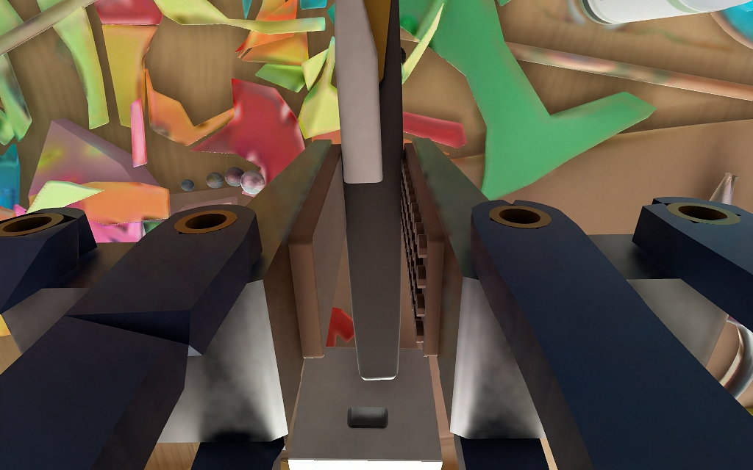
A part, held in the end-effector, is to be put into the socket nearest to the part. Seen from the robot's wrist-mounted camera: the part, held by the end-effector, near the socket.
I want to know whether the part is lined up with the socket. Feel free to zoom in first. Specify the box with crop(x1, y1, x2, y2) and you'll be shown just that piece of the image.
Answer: crop(270, 220, 520, 470)
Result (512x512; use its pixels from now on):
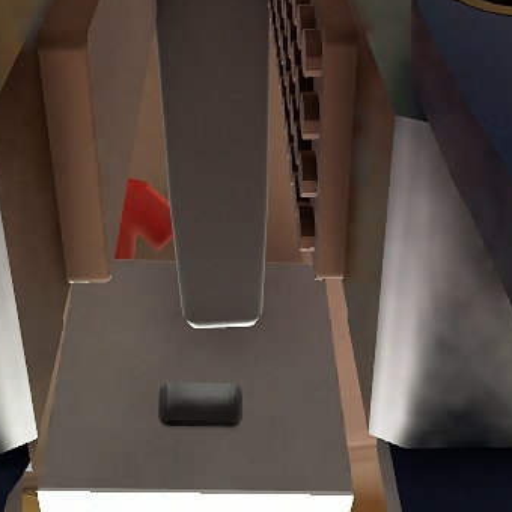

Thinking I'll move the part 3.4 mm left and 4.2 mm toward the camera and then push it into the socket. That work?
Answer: Not yet. Swing the part's tail end 3 deg right and 6 deg away from the camera, pivoting on its leading end. Then make that move, and slide it straight in.
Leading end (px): [222, 312]
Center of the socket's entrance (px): [200, 404]
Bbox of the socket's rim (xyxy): [157, 381, 243, 427]
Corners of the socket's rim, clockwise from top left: [159, 381], [241, 383], [243, 427], [157, 425]
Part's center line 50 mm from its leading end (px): [216, 138]
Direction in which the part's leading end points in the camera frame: [0.02, 0.75, 0.66]
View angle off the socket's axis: 30 deg
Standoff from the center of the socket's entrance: 24.7 mm
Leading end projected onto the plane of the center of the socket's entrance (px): [217, 385]
